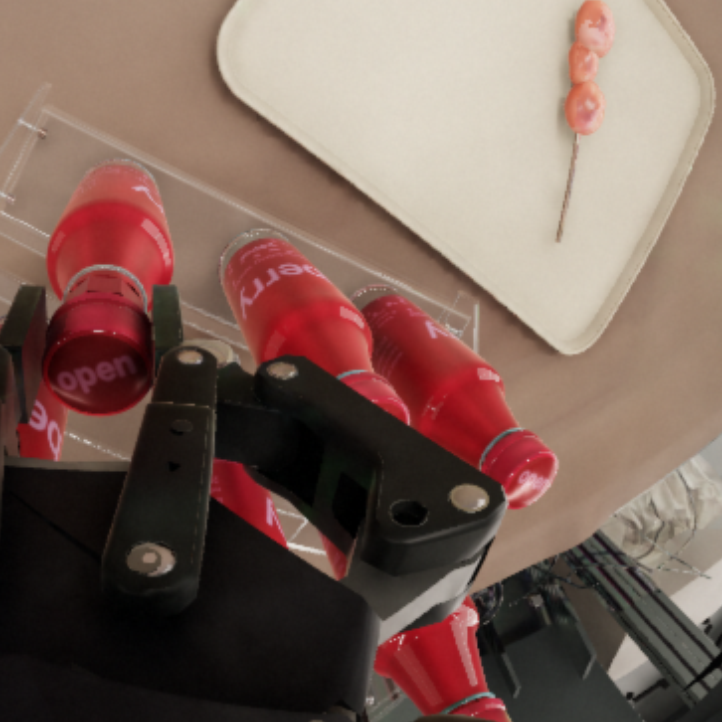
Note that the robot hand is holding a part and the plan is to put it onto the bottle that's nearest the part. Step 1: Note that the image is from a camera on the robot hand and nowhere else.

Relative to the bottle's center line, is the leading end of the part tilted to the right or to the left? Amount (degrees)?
1° left

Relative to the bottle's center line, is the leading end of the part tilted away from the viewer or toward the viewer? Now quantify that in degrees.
7° toward

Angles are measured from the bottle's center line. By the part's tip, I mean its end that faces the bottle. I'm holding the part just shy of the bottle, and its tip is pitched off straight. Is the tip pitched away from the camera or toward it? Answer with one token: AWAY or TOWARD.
TOWARD

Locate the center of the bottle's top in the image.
[101, 328]

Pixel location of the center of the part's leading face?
[100, 339]

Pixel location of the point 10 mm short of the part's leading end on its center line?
[98, 359]

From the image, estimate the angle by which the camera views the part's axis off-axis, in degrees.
32

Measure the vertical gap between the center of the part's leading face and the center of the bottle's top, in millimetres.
5.7

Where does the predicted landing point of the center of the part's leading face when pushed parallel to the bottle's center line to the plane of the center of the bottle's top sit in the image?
[101, 330]

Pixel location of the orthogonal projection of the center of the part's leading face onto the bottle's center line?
[100, 337]
